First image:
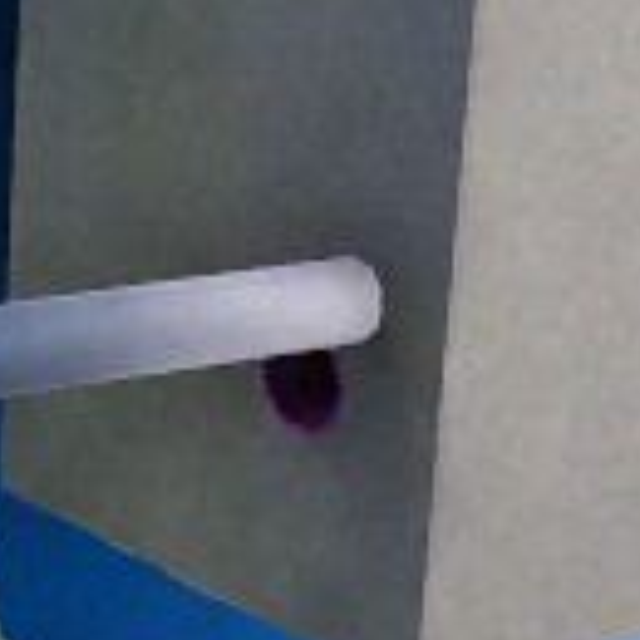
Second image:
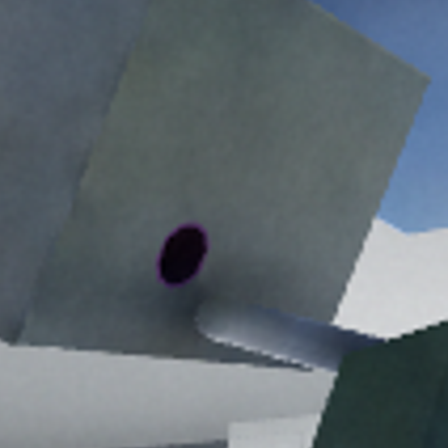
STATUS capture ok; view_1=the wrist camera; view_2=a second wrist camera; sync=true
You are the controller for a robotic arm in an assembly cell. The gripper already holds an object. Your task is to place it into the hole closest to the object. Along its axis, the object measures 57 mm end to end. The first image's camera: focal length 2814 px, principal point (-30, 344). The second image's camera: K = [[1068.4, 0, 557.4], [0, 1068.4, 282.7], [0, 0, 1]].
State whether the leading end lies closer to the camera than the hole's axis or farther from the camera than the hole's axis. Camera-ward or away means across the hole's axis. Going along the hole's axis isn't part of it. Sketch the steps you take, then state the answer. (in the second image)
The second image: leading end at (208, 315), hole at (182, 255)
The first image: leading end at (366, 298), hole at (301, 377)
Let g be the gap along the axis, d the offset away from the second image's camera, and s the offset downward in the second image
s ≈ 5.6 mm
In the second image it looks 6.7 mm out along the axis: 0.75 g + 0.66 d - 0.02 s = 6.7
In the first image it looks -5.4 mm out along the axis: 0.77 g - 0.35 d - 0.54 s = -5.4
Solving: g = 1.1 mm, d = 9.1 mm
Answer: farther

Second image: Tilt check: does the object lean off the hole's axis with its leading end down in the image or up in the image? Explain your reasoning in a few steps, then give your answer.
Leading end at (208, 315)
20 mm back along its center line: (324, 340)
If it were straight, that would be at (318, 371)
The difference has a component of 30.0 px up in the image
At about 7.8 px/mm, that's 30.0 / 7.8 = 3.8 mm
Its rear end leans asin(3.8 / 20) = 11° that way, so its leading end points down in the image
Answer: down

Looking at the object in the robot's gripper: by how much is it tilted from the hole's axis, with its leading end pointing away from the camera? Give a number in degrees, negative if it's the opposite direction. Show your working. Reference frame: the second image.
If it were straight, the object would be seen about 51° from end-on
It's seen about 47° from end-on
Its rear end leans 51 - 47 = 4° closer to the camera, so its leading end points farther from the camera
Answer: 4

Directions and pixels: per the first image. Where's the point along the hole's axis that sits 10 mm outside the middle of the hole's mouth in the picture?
(193, 396)

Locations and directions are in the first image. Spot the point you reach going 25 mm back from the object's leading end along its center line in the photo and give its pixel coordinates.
(36, 339)

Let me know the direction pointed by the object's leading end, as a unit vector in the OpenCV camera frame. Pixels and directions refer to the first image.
[0.92, -0.12, 0.36]

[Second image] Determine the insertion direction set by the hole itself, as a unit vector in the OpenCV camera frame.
[-0.85, -0.36, 0.39]

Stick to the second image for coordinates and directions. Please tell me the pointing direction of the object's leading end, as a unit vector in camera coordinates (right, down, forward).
[-0.89, -0.15, 0.43]

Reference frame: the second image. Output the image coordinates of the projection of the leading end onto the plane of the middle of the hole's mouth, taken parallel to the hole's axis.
(203, 312)

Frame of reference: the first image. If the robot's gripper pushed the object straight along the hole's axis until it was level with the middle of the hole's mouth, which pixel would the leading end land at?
(377, 296)

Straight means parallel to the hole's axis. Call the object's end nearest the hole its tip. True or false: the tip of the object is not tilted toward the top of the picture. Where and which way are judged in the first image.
True

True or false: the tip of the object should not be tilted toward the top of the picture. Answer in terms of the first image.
False
